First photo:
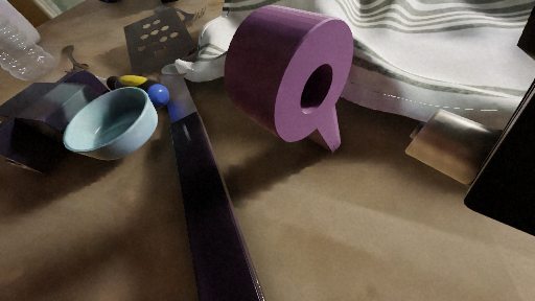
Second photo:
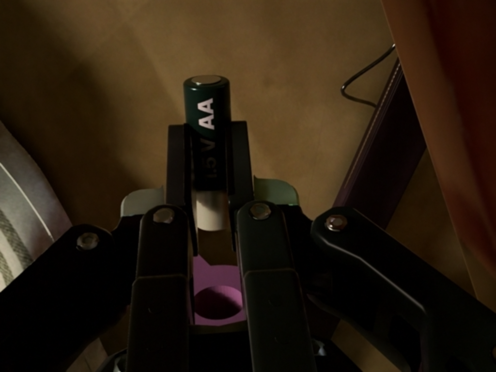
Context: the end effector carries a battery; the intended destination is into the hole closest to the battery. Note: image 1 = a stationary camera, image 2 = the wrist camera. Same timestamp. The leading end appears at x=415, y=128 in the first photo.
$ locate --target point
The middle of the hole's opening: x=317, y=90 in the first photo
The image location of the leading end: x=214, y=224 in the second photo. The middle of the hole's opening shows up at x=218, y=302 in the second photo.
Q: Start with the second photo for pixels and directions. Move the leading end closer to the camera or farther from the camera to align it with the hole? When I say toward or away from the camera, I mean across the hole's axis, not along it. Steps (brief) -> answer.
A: The second photo: leading end at x=214, y=224, hole at x=218, y=302
The first photo: leading end at x=415, y=128, hole at x=317, y=90
Let g be the gap along the axis, d the offset away from the second photo's camera, and s the offset to the right in the second photo
s ≈ 0.3 mm
In the second photo it looks 25.8 mm out along the axis: 0.78 g + 0.63 d = 25.8
In the first photo it looks -1.4 mm across the axis (down is positive): 0.75 d + 0.66 s = -1.4
Solving: g = 34.8 mm, d = -2.1 mm
Final answer: Farther
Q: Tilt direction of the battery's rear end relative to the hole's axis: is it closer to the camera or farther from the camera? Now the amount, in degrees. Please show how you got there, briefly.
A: If it were straight, the battery would be seen about 58° from end-on
It's seen about 60° from end-on
Its rear end leans 60 - 58 = 2° farther from the camera, so its leading end points closer to the camera
Final answer: 2° farther
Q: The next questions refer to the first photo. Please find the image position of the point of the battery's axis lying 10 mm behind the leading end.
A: x=456, y=147
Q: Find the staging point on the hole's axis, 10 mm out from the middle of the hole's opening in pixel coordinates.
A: x=339, y=100
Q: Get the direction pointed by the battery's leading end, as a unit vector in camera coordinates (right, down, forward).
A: [-0.68, -0.54, 0.50]
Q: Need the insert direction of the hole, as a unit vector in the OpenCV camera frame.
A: [-0.68, -0.52, 0.52]
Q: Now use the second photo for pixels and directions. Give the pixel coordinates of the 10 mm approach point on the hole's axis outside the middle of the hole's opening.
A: x=217, y=280
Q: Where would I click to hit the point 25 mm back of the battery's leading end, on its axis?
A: x=210, y=156
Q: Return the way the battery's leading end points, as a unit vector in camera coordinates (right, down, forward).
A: [0.02, 0.89, 0.45]
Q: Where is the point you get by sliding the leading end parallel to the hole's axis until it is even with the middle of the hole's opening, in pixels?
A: x=219, y=305
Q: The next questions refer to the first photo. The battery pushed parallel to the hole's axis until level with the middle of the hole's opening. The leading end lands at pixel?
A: x=317, y=86
